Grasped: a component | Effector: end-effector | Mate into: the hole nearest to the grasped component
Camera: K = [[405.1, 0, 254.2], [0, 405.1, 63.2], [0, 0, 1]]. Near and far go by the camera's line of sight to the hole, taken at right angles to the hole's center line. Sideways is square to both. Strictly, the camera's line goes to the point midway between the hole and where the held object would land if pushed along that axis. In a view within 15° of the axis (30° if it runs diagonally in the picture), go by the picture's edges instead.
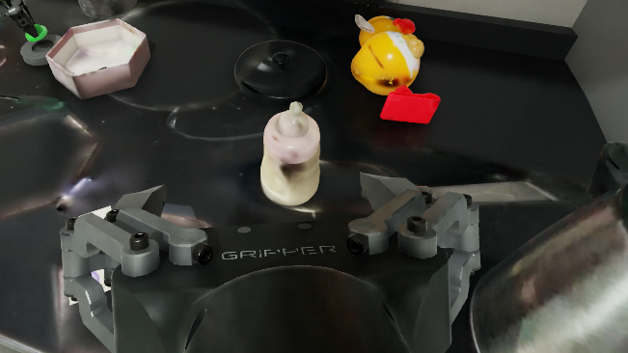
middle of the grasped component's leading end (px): (37, 34)
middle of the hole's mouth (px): (42, 45)
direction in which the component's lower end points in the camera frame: [0.11, 0.67, 0.73]
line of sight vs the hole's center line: 58°
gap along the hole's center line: 22.7 mm
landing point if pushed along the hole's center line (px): (42, 45)
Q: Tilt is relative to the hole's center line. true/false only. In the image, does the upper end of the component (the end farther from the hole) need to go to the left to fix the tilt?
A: false
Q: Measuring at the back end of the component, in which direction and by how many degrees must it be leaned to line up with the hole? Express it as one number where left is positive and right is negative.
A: -9°
